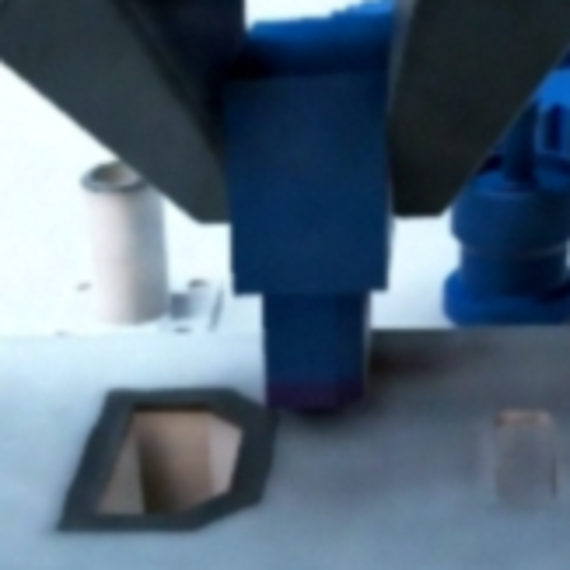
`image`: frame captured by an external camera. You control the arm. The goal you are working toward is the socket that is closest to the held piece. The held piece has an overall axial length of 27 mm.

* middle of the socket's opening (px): [175, 455]
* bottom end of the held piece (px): [321, 369]
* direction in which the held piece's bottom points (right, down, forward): [0.12, 0.86, 0.50]
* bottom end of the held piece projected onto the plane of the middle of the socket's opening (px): [321, 383]
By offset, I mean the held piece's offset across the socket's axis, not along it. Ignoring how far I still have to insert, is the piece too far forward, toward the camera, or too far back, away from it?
It's too far back.
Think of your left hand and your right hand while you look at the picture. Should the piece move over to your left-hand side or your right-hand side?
It should move over to the left-hand side.
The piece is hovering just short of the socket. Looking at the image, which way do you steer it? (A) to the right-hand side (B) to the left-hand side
B
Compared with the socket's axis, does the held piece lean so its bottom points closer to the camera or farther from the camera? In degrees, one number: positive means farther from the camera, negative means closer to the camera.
-4
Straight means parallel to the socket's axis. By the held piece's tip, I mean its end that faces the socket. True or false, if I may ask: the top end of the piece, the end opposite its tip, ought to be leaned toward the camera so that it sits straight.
True
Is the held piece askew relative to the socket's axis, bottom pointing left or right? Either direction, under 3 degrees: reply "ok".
ok
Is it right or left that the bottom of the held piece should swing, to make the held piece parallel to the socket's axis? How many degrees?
0 degrees
